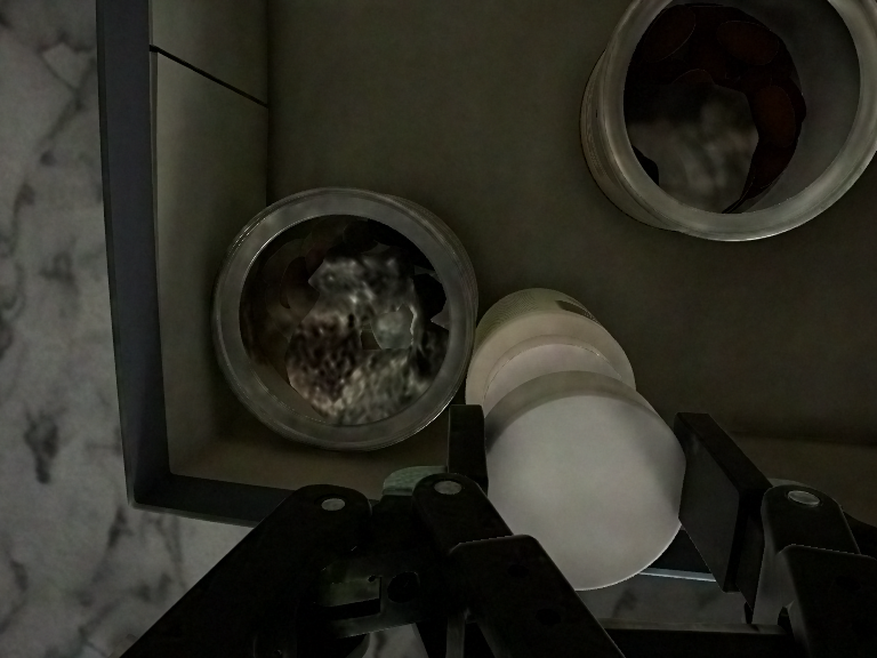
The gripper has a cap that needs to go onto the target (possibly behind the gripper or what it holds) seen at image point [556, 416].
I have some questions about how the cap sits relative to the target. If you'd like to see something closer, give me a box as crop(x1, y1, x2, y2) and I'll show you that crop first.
crop(420, 260, 770, 610)
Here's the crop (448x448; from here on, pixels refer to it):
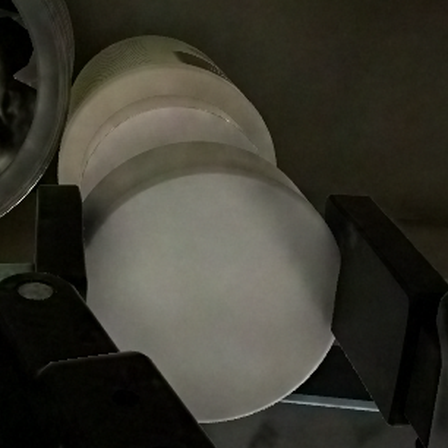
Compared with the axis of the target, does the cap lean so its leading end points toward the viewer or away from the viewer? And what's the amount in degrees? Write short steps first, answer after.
If it were straight, the cap would be seen about 21° from end-on
It's seen about 25° from end-on
Its back end leans 25 - 21 = 4° away from the viewer, so its leading end points toward the viewer
Final answer: Toward, 4 degrees
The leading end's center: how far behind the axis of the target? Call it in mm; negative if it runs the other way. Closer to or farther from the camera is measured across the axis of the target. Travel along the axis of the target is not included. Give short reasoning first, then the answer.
Leading end at (191, 263), target at (174, 199)
Gap along the axis ≈ 29.4 mm
Pushed straight on, it lands at (176, 215)
Its miss has a component of 16.2 px away from the viewer
Scale that way ≈ 4.52 px/mm
Offset = 16.2 / 4.52 = 3.6 mm
Final answer: +3.6
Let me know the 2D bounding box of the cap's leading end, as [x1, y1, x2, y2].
[63, 140, 318, 378]
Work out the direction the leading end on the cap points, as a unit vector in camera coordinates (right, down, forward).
[0.01, -0.22, 0.97]
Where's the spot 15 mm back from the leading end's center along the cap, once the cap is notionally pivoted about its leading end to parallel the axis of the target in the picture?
(200, 293)
